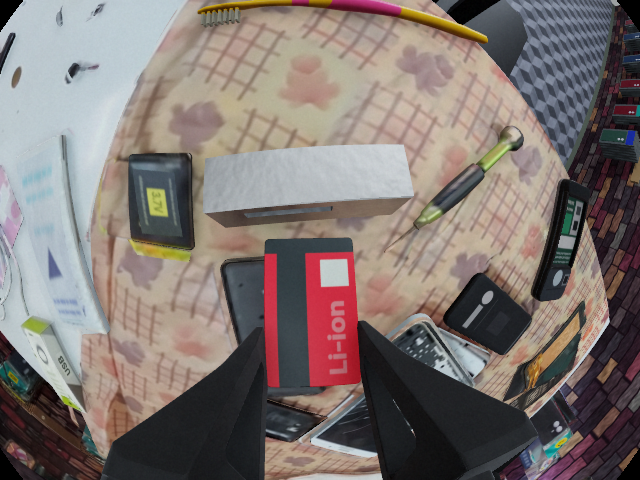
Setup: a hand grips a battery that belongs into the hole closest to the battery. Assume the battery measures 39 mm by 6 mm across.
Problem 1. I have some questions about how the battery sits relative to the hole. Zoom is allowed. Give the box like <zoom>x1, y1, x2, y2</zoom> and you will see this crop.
<zoom>200, 190, 440, 430</zoom>
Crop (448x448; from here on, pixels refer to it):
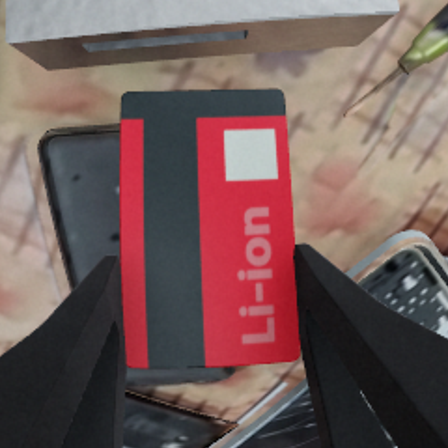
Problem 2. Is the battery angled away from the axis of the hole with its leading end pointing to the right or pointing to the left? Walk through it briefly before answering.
Leading end at (202, 93)
50 mm back along its center line: (209, 305)
If it were straight, that would be at (220, 298)
The difference has a component of 12.5 px to the left
At about 4.31 px/mm, that's 12.5 / 4.31 = 2.9 mm
Its back end leans asin(2.9 / 50) = 3° that way, so its leading end points to the right
Final answer: right
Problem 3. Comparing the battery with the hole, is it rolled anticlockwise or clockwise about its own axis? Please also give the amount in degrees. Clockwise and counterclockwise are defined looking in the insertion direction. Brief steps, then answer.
Across its leading end, its midline runs from (122, 95) to (281, 91)
Matched to the hole, that would run from (122, 95) to (282, 91)
So it's rolled about 1° clockwise
Final answer: clockwise, 1°
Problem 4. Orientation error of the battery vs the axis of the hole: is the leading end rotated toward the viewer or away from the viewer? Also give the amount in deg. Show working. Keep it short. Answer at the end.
If it were straight, the battery would be seen about 81° from end-on
It's seen about 71° from end-on
Its back end leans 81 - 71 = 10° toward the viewer, so its leading end points away from the viewer
Final answer: away, 10°
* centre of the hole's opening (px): (165, 40)
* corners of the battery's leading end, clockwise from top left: (120, 91), (284, 87), (279, 95), (124, 98)
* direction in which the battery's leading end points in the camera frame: [-0.04, -0.95, 0.32]
